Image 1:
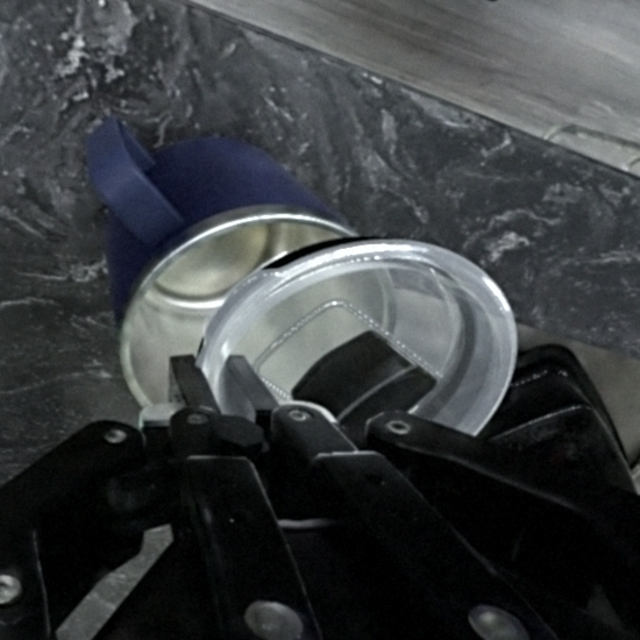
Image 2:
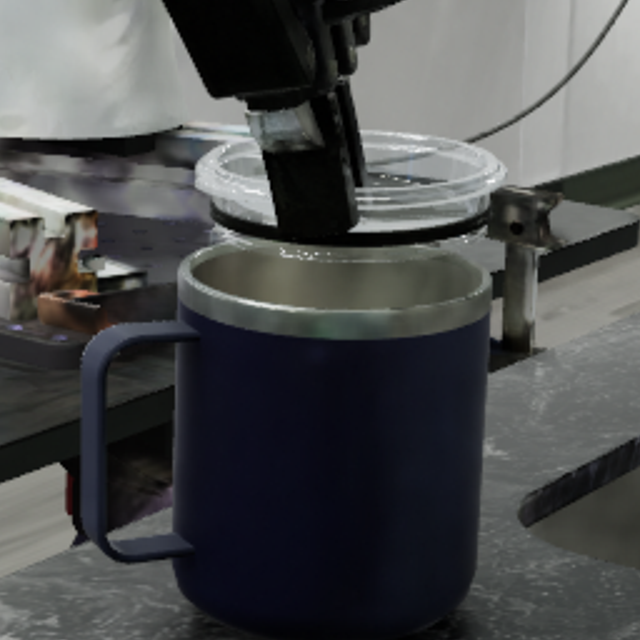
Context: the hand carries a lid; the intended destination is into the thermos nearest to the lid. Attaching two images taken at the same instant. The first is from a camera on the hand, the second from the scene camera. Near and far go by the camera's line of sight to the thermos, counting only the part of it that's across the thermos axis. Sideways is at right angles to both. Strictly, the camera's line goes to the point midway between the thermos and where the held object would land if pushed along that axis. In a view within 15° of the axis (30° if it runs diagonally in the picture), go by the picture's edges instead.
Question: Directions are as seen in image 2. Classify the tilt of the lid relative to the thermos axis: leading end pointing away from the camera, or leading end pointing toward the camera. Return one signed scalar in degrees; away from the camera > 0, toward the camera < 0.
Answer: 0.3
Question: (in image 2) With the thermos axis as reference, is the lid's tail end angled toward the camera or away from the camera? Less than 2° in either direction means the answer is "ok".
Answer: ok
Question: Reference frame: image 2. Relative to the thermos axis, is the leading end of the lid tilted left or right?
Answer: Right
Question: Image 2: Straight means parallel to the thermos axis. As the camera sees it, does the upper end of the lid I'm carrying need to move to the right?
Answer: Yes
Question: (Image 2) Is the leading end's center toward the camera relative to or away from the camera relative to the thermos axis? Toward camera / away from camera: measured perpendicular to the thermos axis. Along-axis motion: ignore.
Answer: Away
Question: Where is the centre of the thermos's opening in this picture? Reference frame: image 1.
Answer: [257, 343]
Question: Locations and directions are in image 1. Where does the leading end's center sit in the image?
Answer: [322, 351]
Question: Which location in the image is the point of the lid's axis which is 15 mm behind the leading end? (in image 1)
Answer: [342, 379]
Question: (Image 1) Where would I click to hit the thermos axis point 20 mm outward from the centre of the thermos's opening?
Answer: [277, 381]
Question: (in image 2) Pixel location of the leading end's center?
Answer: [351, 233]
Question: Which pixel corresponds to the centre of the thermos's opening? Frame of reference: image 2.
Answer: [336, 270]
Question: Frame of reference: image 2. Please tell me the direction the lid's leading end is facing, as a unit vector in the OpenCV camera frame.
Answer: [-0.03, 0.97, 0.25]
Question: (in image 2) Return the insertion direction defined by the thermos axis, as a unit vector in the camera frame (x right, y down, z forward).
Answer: [-0.06, 0.97, 0.24]
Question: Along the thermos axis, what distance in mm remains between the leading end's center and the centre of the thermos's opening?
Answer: 7 mm
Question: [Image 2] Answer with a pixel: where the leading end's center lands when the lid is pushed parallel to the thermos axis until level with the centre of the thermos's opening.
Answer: [350, 255]
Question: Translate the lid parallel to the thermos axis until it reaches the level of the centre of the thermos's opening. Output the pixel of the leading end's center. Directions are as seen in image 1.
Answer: [314, 339]
